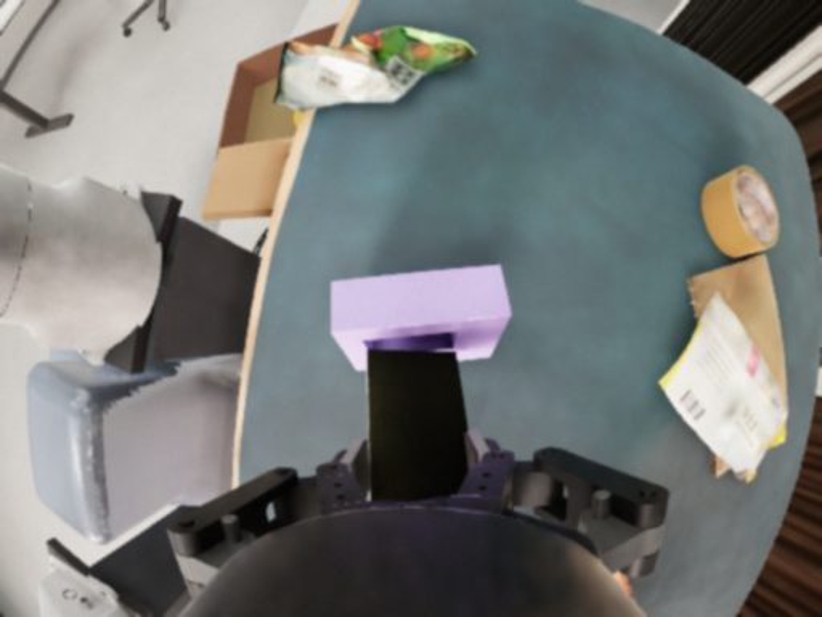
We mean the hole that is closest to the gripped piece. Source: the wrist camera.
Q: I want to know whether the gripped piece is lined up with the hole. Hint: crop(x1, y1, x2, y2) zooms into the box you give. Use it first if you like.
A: crop(300, 330, 530, 560)
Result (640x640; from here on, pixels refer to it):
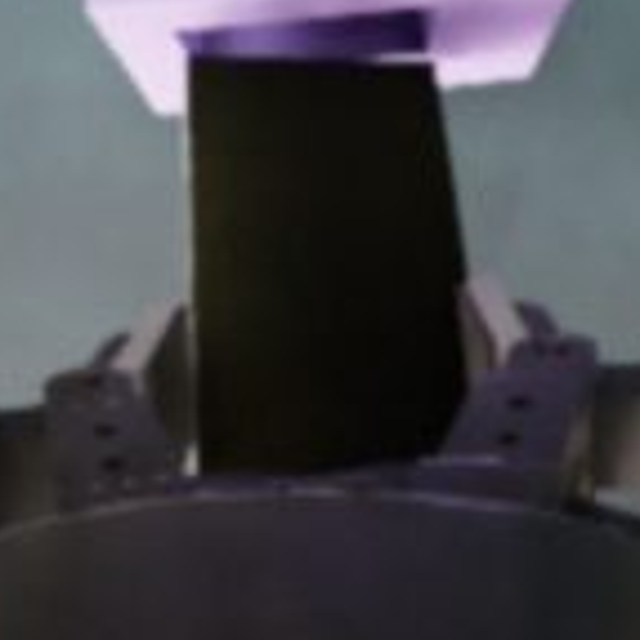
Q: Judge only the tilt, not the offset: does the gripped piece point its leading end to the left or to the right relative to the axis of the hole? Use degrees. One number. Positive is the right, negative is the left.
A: 1
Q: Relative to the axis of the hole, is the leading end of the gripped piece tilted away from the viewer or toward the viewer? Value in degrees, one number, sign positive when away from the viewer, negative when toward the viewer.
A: 11
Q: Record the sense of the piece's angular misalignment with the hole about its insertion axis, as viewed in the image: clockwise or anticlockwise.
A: clockwise
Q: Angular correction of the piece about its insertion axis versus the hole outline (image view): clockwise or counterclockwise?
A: counterclockwise
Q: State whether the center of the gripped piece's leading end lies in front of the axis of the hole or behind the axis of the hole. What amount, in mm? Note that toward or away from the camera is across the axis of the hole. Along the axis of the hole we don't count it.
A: Can't tell exactly from this view: probably between 6.0 mm in front and 5.0 mm behind. A closer look or another angle would help.
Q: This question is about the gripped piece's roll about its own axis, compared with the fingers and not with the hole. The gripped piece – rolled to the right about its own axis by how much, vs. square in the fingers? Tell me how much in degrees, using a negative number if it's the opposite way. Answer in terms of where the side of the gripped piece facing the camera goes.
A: 14
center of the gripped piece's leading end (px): (302, 89)
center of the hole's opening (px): (308, 43)
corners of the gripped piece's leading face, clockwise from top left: (186, 53), (434, 61), (401, 118), (177, 113)
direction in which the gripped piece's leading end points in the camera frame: [-0.07, -0.80, 0.59]
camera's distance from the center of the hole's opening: 20.2 cm
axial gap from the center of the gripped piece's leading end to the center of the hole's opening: 9.9 mm
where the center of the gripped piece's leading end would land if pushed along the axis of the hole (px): (297, 42)
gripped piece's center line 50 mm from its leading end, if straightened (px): (325, 341)
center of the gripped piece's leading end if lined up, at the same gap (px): (313, 89)
